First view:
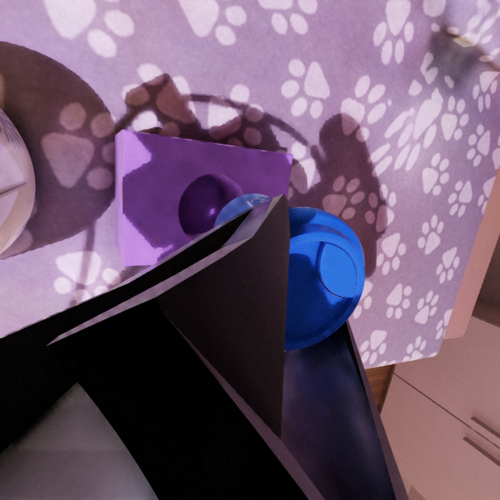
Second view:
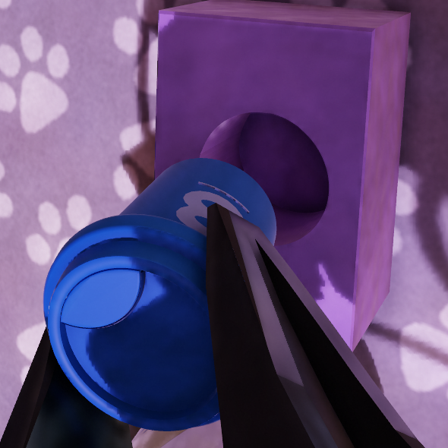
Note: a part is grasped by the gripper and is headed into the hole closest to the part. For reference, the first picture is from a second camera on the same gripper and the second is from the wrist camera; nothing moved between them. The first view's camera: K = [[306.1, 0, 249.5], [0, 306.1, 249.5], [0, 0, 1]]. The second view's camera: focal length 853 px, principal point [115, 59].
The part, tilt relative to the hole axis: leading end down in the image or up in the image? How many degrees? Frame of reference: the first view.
Up, 11°
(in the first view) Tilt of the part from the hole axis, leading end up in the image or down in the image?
Up
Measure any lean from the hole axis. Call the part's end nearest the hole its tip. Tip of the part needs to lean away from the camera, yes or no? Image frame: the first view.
No
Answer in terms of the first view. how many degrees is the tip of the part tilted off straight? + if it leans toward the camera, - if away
-5°
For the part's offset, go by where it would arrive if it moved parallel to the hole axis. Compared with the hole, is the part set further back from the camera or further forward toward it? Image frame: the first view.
Further back
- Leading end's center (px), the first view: [249, 229]
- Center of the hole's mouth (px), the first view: [214, 211]
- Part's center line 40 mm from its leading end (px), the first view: [297, 286]
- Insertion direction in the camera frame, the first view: [-0.45, -0.26, 0.85]
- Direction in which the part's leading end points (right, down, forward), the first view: [-0.29, -0.41, 0.87]
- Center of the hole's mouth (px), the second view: [260, 179]
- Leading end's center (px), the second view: [211, 216]
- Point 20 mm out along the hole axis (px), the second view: [228, 203]
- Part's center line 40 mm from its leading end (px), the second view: [148, 329]
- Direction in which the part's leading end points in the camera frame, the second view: [0.36, -0.30, 0.88]
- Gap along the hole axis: 33 mm
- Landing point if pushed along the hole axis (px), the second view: [267, 175]
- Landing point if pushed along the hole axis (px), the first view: [217, 214]
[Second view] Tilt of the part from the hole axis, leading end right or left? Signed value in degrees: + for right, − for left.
-9
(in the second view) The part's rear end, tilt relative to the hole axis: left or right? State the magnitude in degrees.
Right, 9°
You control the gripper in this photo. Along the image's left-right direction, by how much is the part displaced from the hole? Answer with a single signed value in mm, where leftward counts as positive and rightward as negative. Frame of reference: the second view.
-2 mm
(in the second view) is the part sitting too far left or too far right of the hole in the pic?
too far right
